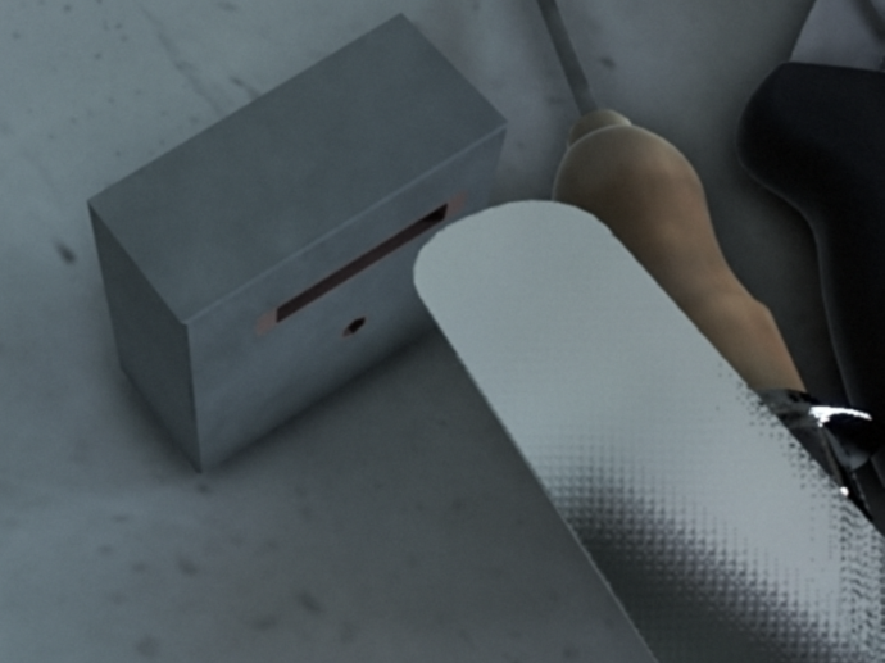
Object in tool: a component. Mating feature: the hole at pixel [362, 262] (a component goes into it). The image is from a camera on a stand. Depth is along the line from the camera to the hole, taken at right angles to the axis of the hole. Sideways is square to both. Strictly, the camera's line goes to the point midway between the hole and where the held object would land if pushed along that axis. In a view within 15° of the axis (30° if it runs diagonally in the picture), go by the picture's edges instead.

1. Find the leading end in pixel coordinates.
[474, 215]

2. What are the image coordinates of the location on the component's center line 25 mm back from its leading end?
[556, 320]

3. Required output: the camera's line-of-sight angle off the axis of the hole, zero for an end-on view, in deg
69

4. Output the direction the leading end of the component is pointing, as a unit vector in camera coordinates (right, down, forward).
[-0.24, -0.65, 0.72]

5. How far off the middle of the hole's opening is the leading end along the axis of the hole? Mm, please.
8 mm

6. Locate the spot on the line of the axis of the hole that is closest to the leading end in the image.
[393, 298]

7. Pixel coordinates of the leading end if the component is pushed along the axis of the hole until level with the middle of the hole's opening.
[441, 179]

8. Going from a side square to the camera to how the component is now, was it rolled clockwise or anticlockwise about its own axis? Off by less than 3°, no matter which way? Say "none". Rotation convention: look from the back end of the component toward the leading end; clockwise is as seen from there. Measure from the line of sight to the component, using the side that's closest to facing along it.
Clockwise

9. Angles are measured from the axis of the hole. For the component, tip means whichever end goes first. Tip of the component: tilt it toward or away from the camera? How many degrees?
Toward, 24°

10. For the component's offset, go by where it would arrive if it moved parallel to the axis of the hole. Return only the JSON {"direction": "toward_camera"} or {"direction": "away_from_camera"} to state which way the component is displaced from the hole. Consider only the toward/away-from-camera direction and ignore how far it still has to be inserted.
{"direction": "toward_camera"}

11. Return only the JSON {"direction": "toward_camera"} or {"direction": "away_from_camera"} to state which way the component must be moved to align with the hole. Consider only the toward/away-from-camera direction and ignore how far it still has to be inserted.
{"direction": "away_from_camera"}

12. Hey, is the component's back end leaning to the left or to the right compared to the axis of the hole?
Left

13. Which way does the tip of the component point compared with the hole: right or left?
Right
